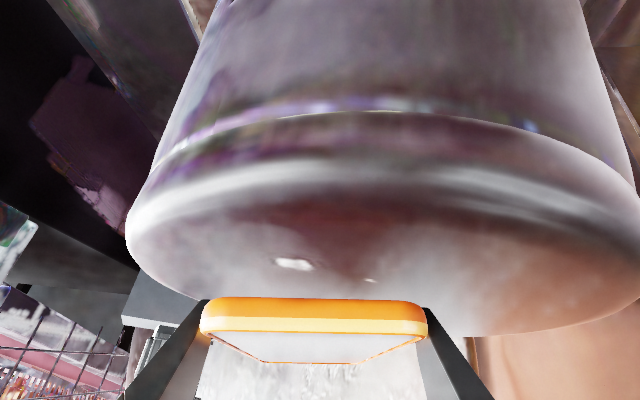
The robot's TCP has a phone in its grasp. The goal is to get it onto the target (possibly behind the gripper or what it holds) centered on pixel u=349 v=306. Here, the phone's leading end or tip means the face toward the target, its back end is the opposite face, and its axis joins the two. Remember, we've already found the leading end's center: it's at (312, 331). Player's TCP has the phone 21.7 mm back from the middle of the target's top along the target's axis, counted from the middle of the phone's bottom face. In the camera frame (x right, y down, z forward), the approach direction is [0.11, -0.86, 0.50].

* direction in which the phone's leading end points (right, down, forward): [0.01, -0.85, 0.53]
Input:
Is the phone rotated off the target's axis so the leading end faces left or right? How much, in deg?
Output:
left, 5.5°
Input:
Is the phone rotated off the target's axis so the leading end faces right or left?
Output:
left
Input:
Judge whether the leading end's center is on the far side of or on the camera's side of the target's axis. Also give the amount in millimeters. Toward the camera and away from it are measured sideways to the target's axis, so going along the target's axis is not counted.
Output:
Hard to tell from this view: probably between 30.0 mm to the camera's side and 16.0 mm to the camera's side. A closer look or another angle would help.
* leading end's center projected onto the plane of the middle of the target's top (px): (316, 293)
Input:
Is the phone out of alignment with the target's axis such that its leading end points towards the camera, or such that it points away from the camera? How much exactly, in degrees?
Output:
away, 1.3°
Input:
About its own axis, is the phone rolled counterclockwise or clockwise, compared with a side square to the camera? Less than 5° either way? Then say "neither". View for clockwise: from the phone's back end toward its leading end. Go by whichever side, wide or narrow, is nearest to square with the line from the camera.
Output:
neither
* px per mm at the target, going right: 1.5
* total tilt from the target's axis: 5.6°
